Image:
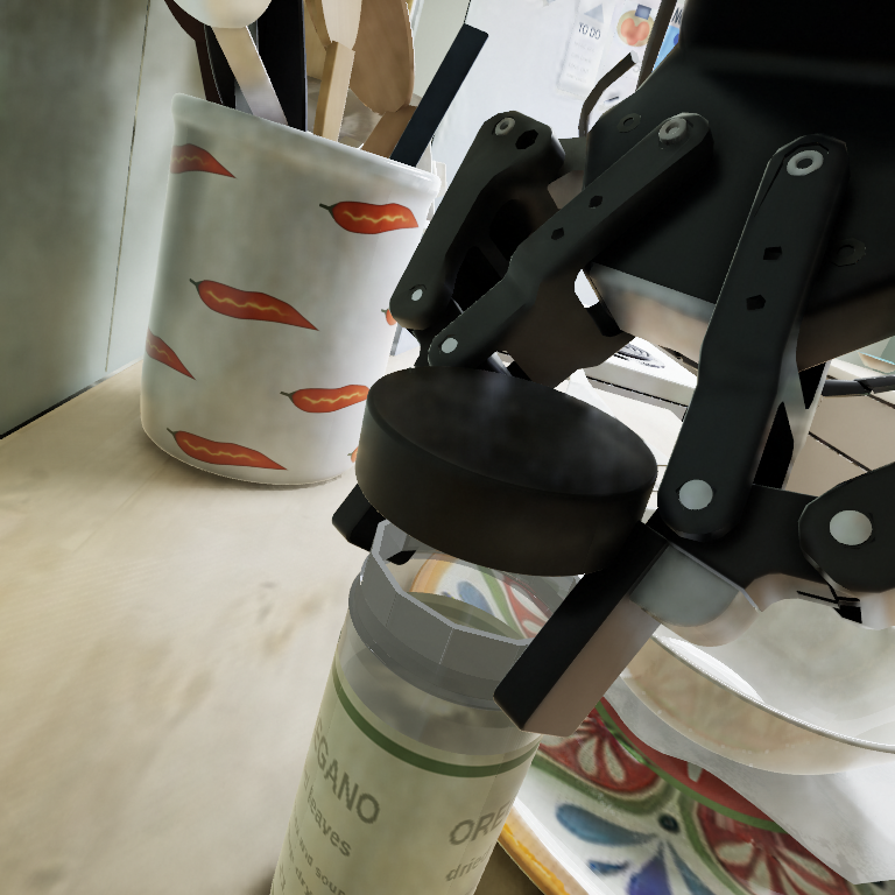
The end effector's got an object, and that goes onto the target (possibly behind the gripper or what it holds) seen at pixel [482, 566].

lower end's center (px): [494, 489]
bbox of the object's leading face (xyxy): [354, 426, 633, 579]
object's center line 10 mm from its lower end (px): [509, 439]
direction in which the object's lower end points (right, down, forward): [-0.22, 0.88, 0.42]
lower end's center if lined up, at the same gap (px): [513, 484]
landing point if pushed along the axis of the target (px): [464, 574]
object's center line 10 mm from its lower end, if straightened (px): [513, 438]
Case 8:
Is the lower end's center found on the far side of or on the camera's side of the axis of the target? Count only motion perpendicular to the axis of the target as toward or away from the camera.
camera's side
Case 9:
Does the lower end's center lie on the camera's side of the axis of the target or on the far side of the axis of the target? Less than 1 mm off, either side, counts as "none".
camera's side
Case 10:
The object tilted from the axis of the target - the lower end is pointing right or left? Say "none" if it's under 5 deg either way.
none
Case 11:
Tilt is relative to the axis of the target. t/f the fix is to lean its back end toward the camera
false
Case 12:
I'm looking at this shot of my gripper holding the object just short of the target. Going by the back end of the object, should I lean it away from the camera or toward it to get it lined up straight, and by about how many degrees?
Away from the camera, 4°
